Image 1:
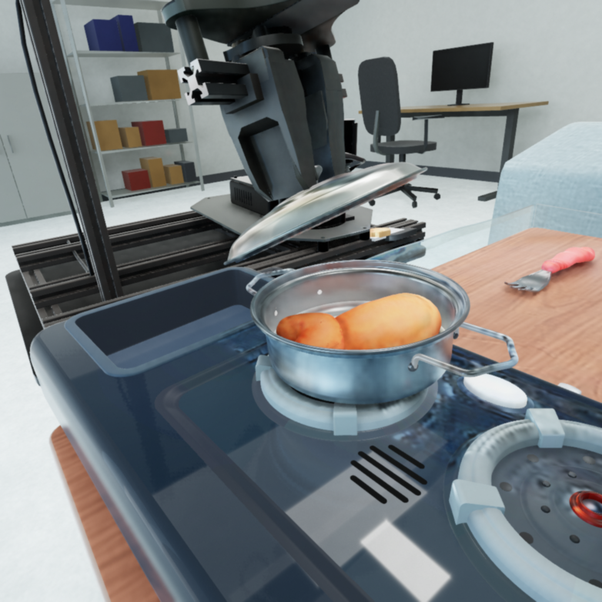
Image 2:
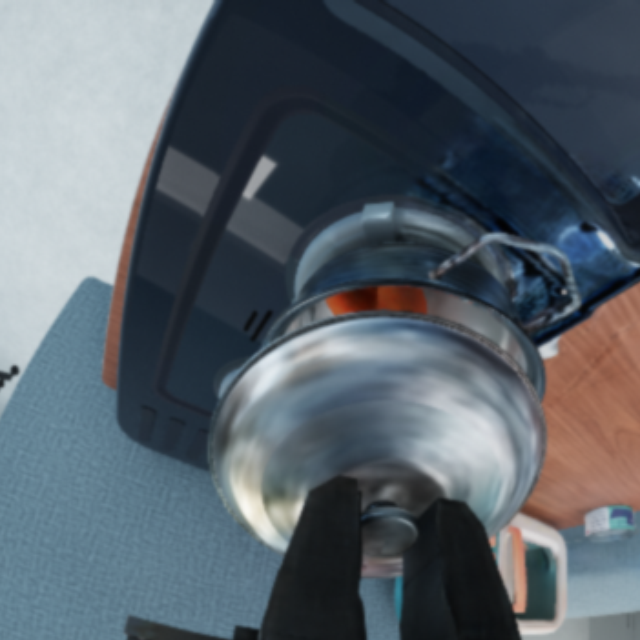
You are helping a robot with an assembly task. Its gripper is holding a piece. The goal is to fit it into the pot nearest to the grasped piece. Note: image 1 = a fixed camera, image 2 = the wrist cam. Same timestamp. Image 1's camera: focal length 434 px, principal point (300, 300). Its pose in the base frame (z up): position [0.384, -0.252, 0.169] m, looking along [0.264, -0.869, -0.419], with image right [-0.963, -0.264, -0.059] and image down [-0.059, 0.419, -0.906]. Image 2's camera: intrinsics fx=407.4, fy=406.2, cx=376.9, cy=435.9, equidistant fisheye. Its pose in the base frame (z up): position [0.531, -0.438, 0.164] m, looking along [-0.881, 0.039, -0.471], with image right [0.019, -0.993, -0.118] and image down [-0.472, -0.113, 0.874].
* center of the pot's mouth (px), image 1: (356, 296)
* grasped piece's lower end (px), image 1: (324, 222)
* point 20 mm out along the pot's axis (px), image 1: (356, 256)
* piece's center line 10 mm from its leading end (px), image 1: (314, 201)
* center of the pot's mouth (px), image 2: (400, 393)
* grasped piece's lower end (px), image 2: (380, 473)
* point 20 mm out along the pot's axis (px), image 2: (394, 443)
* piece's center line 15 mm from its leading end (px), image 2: (383, 513)
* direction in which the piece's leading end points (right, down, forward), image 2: [-0.05, -0.60, 0.80]
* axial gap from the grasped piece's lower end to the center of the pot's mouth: 37 mm
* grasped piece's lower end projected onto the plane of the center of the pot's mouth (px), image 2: (393, 369)
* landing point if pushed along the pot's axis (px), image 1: (327, 297)
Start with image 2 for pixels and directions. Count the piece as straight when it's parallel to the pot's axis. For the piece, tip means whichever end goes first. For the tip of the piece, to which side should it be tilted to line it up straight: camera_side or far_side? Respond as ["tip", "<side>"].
["tip", "camera_side"]
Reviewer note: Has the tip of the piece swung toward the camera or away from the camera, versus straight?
The tip has swung 25.3° away from the camera.
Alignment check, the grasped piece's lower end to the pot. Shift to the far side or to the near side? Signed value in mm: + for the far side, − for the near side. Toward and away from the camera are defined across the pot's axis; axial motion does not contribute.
+13
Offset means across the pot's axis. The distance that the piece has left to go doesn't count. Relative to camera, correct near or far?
Far
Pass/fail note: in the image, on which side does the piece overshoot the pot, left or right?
Left
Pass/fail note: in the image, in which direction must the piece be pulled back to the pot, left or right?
Right
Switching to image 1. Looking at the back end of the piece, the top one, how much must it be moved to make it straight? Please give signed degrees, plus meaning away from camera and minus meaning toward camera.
-14.0°
